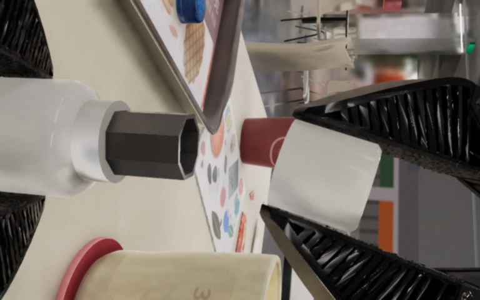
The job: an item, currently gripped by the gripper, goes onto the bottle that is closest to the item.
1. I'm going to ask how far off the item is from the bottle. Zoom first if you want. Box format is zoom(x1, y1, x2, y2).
zoom(140, 10, 420, 290)
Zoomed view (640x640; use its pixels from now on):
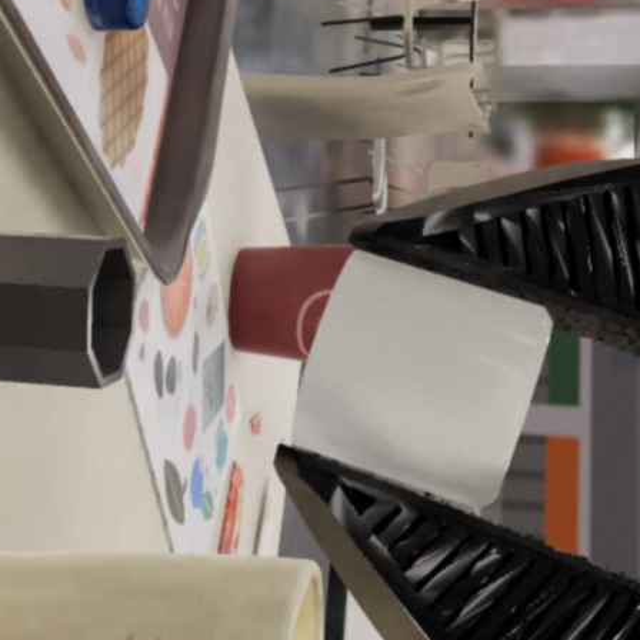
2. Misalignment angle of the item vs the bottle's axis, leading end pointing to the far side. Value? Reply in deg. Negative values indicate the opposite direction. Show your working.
If it were straight, the item would be seen about 82° from end-on
It's seen about 83° from end-on
Its back end leans 83 - 82 = 1° to the far side, so its leading end points to the near side
=> -1
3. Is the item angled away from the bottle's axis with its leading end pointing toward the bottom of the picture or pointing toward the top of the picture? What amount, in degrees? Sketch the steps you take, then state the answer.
Leading end at (326, 347)
20 mm back along its center line: (473, 396)
If it were straight, that would be at (481, 358)
The difference has a component of 38.3 px toward the bottom of the picture
At about 7.8 px/mm, that's 38.3 / 7.8 = 4.9 mm
Its back end leans asin(4.9 / 20) = 14° that way, so its leading end points toward the top of the picture
=> 14° up
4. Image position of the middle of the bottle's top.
(113, 312)
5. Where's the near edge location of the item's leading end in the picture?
(311, 347)
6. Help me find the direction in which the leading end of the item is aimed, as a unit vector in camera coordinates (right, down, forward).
[-0.93, -0.31, 0.21]
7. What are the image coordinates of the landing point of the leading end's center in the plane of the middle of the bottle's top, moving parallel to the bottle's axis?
(110, 332)
